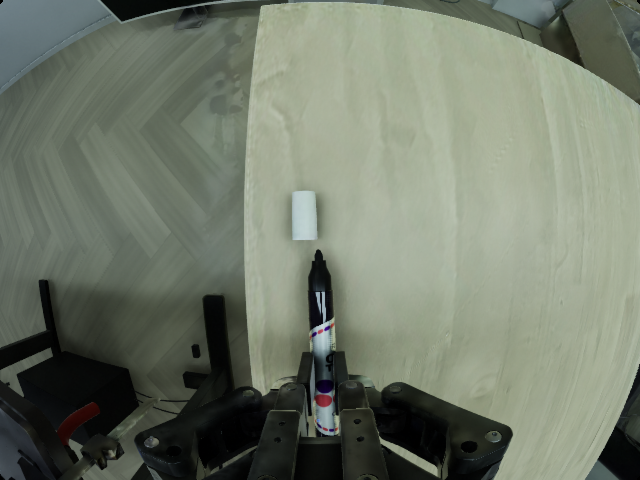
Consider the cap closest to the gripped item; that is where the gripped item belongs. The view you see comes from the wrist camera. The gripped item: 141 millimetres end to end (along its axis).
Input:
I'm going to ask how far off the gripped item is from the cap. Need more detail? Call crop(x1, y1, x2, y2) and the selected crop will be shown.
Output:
crop(270, 210, 370, 310)
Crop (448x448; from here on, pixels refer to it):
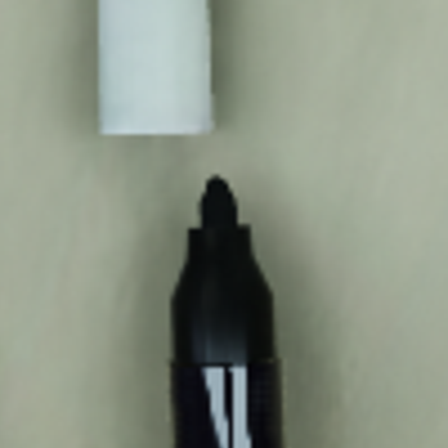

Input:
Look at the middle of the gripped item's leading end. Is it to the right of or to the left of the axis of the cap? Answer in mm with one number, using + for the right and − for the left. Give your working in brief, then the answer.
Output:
Leading end at [216, 175], cap at [156, 132]
Gap along the axis ≈ 5.5 mm
Pushed straight in, it lands at [215, 131]
Its miss has a component of 58.3 px to the right
Scale that way ≈ 7.84 px/mm
Offset = 58.3 / 7.84 = 7.4 mm
Answer: +7.4

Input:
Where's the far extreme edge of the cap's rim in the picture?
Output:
[158, 131]

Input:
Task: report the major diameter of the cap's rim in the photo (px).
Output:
108 px

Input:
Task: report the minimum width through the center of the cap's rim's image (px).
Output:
3 px

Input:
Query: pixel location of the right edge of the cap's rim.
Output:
[211, 130]

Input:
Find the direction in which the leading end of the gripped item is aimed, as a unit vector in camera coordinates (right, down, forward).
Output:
[-0.05, -1.00, 0.07]

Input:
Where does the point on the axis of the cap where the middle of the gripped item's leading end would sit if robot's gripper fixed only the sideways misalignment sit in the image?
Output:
[158, 175]
